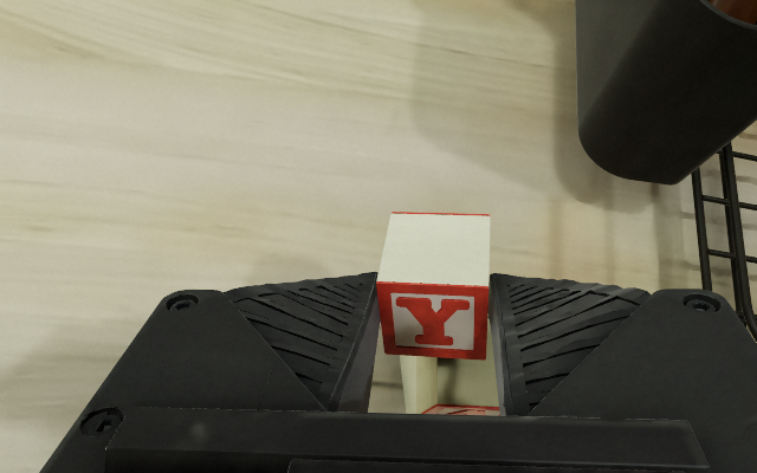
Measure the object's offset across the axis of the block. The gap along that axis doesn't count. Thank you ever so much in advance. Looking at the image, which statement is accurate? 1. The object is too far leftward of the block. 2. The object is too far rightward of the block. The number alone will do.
1
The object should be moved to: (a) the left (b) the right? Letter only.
b
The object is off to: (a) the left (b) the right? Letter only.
a
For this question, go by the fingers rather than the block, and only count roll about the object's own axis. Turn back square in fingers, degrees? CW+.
-4°
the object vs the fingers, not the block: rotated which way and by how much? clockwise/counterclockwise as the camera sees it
clockwise, 4°
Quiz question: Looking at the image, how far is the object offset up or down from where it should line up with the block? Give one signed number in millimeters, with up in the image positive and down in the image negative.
+9.5 mm
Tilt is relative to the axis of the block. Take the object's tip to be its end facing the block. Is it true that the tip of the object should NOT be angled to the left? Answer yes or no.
no
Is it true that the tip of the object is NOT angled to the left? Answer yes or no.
yes
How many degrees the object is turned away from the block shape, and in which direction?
8° clockwise
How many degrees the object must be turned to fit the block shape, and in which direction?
8° counterclockwise
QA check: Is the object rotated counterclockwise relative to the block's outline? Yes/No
No
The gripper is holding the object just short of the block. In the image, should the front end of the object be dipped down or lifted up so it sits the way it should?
up
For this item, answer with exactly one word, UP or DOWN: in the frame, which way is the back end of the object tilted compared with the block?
UP
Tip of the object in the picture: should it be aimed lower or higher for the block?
higher
